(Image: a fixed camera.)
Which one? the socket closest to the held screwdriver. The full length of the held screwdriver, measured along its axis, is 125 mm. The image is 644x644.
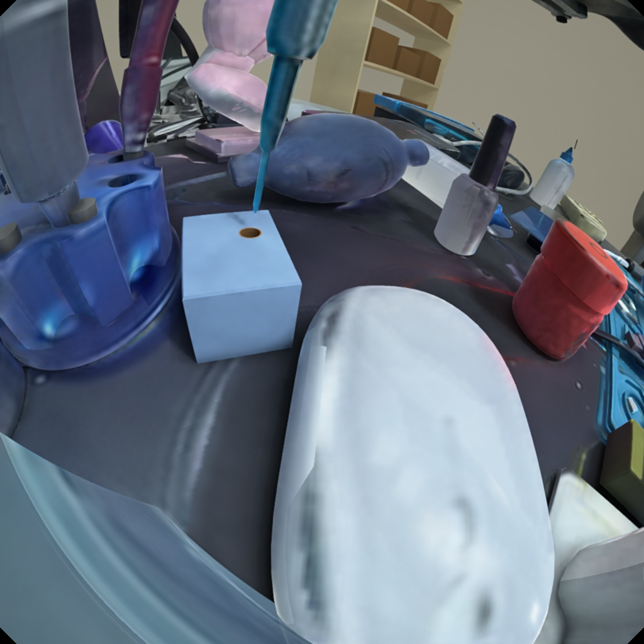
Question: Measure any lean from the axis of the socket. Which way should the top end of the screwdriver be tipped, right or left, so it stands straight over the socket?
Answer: It should be tipped left.
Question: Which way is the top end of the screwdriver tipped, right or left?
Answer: It's tipped right.
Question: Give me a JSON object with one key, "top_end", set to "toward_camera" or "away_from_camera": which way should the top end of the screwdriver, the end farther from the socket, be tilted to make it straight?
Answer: {"top_end": "toward_camera"}
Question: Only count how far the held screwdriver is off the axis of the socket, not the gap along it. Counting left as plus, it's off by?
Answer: -1 mm
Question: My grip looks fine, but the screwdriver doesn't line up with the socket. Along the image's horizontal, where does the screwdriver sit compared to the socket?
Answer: To the right of it.
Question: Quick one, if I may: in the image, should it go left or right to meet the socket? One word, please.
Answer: left
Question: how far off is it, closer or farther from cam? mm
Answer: farther, 2 mm
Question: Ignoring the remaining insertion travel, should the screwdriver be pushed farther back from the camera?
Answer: No.
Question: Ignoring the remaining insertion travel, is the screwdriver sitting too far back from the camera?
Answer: Yes.
